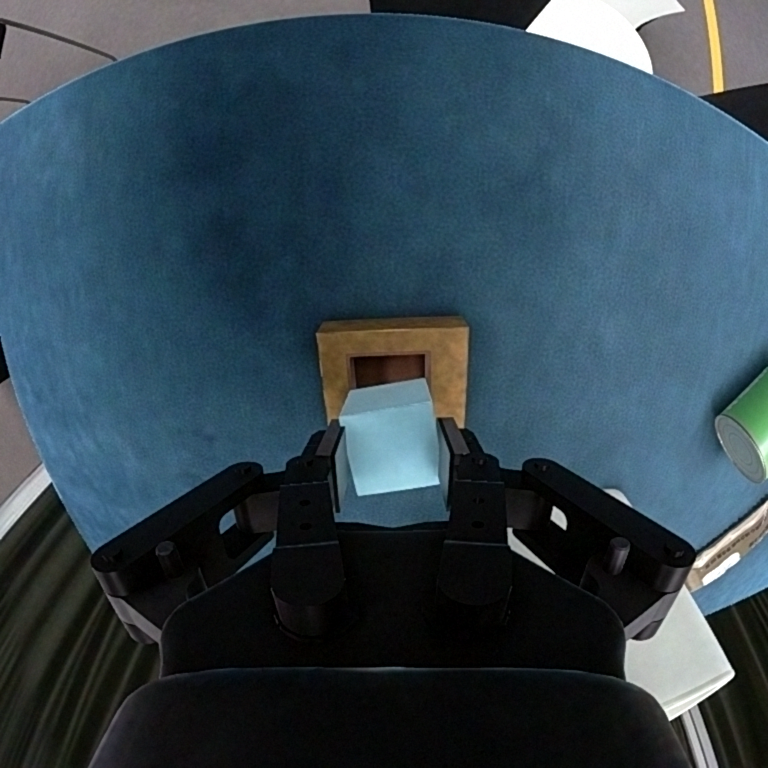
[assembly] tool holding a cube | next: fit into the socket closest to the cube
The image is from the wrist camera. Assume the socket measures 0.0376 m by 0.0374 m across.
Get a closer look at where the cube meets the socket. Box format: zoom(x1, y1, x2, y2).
zoom(260, 320, 480, 540)
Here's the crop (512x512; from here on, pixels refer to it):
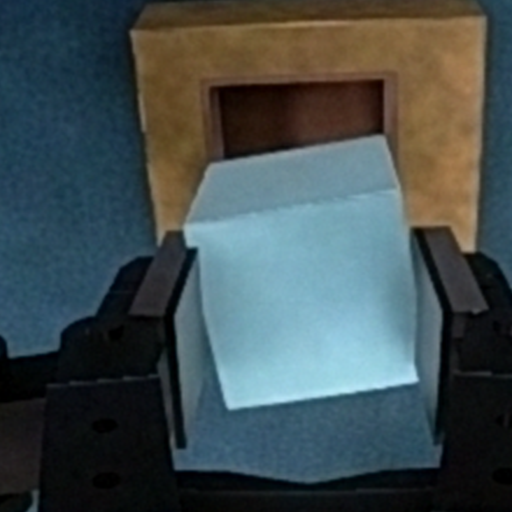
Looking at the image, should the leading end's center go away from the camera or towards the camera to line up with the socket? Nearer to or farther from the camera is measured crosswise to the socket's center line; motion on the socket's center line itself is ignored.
Towards
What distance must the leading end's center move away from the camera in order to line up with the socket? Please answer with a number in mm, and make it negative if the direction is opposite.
-8.1
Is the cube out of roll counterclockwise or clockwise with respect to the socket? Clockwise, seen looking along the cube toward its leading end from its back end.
Counterclockwise
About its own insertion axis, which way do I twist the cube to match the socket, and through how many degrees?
Clockwise, through 7.8 degrees.
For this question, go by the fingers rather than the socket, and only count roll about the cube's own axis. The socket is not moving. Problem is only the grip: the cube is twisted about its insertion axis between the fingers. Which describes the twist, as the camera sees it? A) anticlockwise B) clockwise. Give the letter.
A
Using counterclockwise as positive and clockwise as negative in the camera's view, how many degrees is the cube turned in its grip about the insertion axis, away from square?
+9.1°
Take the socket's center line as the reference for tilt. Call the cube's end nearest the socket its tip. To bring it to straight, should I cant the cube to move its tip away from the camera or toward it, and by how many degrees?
Tip toward the camera, 10.7°
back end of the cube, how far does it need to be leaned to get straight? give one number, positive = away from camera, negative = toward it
+10.7°
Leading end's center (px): (311, 231)
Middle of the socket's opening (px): (302, 163)
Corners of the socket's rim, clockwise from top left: (207, 85), (390, 78), (389, 234), (222, 240)
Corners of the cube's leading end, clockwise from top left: (208, 163), (384, 133), (408, 294), (242, 320)
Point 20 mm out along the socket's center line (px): (302, 209)
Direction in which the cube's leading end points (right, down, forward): [0.03, -0.26, 0.97]
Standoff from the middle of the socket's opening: 14.6 mm
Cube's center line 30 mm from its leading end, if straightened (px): (311, 319)
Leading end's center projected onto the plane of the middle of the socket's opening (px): (310, 196)
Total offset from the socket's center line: 8.3 mm
